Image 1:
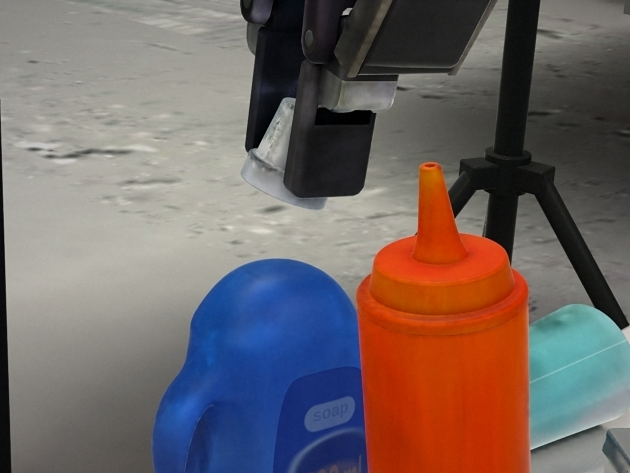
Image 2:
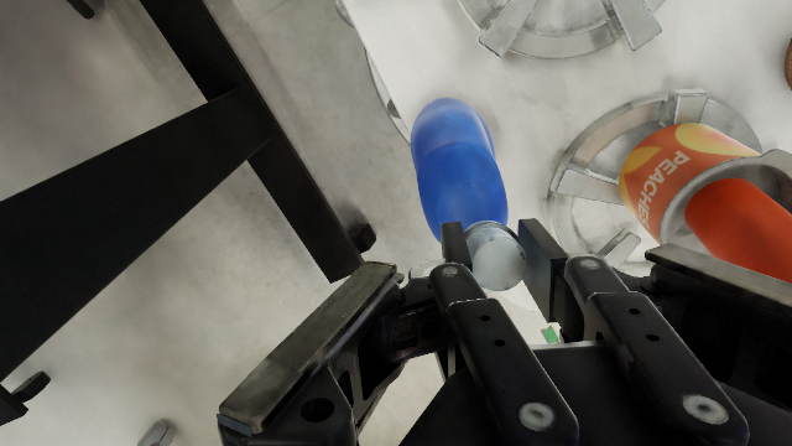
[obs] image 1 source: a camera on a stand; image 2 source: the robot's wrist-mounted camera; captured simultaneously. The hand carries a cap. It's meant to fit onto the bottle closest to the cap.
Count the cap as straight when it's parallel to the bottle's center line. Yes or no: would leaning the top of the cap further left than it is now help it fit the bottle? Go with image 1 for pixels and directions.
yes
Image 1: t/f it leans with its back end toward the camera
false
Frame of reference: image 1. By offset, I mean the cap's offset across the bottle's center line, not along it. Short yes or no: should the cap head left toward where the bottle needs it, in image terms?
Yes
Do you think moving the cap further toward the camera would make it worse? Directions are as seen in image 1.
Yes
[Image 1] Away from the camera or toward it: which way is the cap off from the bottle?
toward
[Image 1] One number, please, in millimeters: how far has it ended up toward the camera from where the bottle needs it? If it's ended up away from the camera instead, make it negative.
+3.7 mm
